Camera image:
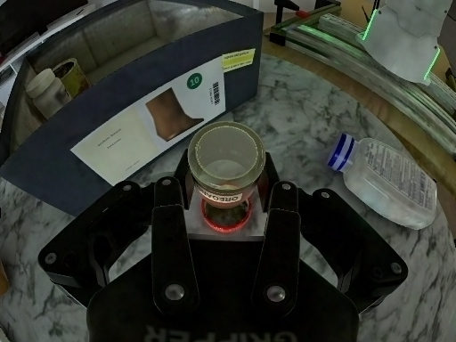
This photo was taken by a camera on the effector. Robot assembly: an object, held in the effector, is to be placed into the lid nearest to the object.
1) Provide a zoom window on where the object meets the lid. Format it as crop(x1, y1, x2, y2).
crop(160, 110, 280, 230)
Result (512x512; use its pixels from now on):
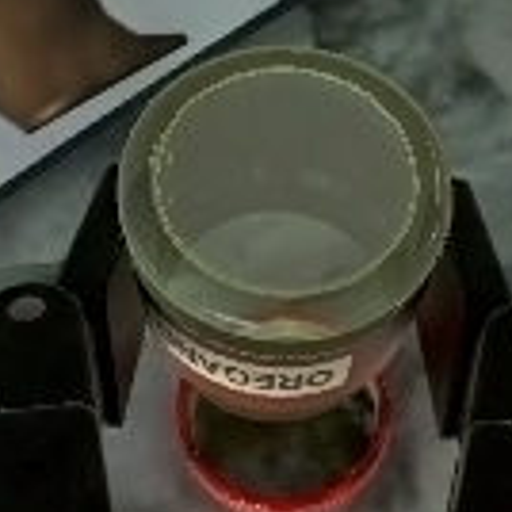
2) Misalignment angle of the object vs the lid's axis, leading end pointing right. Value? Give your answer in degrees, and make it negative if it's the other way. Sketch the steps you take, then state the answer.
Leading end at [276, 311]
30 mm back along its center line: [280, 235]
If it were straight, that would be at [265, 226]
The difference has a component of 13.8 px right
At about 6.83 px/mm, that's 13.8 / 6.83 = 2.0 mm
Its tail end leans asin(2.0 / 30) = 4° that way, so its leading end points left
Answer: -4
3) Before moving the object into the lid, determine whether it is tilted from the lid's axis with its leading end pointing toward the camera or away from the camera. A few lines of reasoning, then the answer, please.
Leading end at [276, 311]
30 mm back along its center line: [280, 235]
If it were straight, that would be at [265, 226]
The difference has a component of 10.6 px toward the camera
At about 5.92 px/mm, that's 10.6 / 5.92 = 1.8 mm
Its tail end leans asin(1.8 / 30) = 3° that way, so its leading end points away from the camera
Answer: away
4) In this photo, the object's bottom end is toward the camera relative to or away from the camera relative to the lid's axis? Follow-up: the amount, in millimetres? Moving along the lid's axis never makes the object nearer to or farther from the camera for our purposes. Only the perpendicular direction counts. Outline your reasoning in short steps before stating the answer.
Leading end at [276, 311], lid at [282, 404]
Gap along the axis ≈ 28.0 mm
Pushed straight in, it lands at [283, 368]
Its miss has a component of 35.5 px away from the camera
Scale that way ≈ 4.6 px/mm
Offset = 35.5 / 4.6 = 7.7 mm
Answer: away, 7.7 mm
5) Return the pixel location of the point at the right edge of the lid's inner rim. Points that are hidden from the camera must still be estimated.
[381, 390]
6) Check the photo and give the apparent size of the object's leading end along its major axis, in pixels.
226 px
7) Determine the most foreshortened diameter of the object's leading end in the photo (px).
209 px
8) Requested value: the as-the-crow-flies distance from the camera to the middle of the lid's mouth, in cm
18.1 cm
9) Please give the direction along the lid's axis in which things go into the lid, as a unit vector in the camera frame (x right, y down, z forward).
[0.04, 0.47, 0.88]
